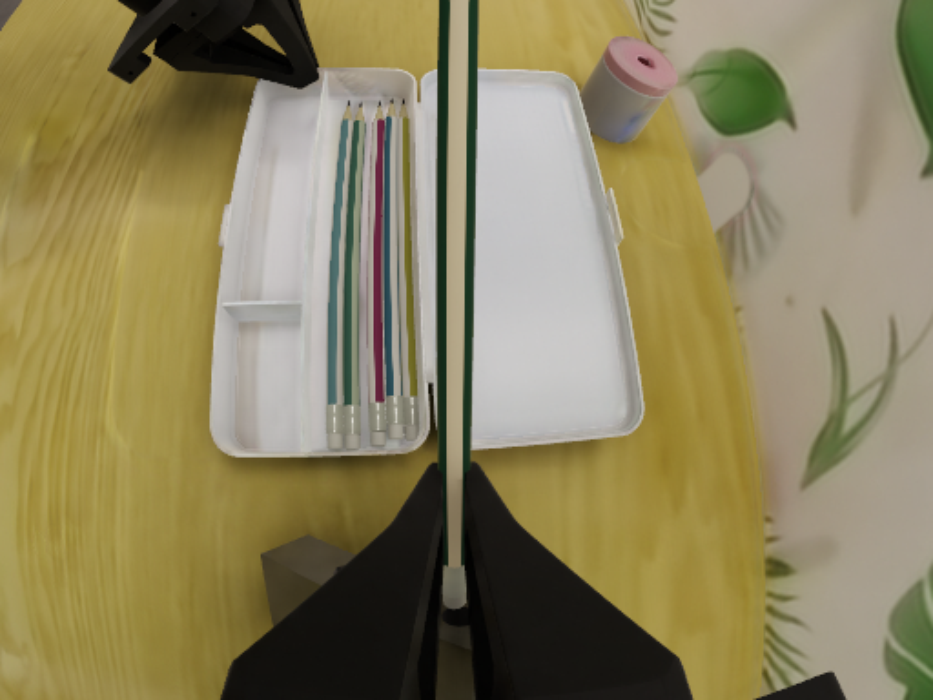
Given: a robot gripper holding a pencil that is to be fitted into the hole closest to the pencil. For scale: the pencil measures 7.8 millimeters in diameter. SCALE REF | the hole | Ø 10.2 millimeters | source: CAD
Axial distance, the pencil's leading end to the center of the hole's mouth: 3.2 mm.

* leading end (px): (454, 601)
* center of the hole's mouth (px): (459, 616)
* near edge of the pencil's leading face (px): (454, 610)
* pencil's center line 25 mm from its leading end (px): (454, 540)
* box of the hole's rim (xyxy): [441, 606, 478, 626]
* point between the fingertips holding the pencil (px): (453, 480)
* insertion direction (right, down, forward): [-0.01, 1.00, 0.06]
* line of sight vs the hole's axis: 54.3°
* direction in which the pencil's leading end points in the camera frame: [-0.01, 0.94, 0.34]
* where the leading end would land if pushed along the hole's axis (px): (454, 610)
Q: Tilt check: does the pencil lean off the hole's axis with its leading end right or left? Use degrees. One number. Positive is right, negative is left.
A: -0.1
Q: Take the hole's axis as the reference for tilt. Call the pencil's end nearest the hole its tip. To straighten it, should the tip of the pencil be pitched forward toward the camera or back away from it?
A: The tip should be pitched forward toward the camera.
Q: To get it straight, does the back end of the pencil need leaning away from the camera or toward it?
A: Away from the camera
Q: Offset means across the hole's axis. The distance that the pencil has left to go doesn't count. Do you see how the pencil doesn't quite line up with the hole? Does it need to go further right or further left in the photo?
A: It needs to go further right.
